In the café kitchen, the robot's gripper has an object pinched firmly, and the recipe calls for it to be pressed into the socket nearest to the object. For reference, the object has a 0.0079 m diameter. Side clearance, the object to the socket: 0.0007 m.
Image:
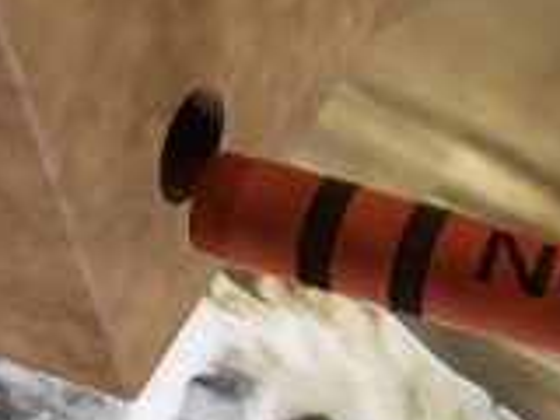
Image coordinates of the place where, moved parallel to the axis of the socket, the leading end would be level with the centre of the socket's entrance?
[152, 181]

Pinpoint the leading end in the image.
[207, 200]

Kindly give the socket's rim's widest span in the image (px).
128 px

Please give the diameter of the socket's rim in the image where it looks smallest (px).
54 px

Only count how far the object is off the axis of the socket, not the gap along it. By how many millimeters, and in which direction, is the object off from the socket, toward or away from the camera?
4.3 mm toward the camera

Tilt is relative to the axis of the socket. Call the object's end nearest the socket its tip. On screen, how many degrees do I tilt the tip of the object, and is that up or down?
3.3°, up

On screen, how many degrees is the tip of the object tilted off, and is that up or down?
3.3°, down

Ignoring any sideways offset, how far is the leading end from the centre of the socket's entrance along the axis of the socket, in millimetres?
4.1 mm

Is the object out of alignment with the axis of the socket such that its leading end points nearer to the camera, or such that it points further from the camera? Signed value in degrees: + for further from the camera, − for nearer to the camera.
-3.3

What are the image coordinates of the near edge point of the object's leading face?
[189, 195]

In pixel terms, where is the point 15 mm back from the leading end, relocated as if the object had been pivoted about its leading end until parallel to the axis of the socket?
[409, 269]

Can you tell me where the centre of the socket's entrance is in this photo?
[192, 144]

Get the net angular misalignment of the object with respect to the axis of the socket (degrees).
4.7°
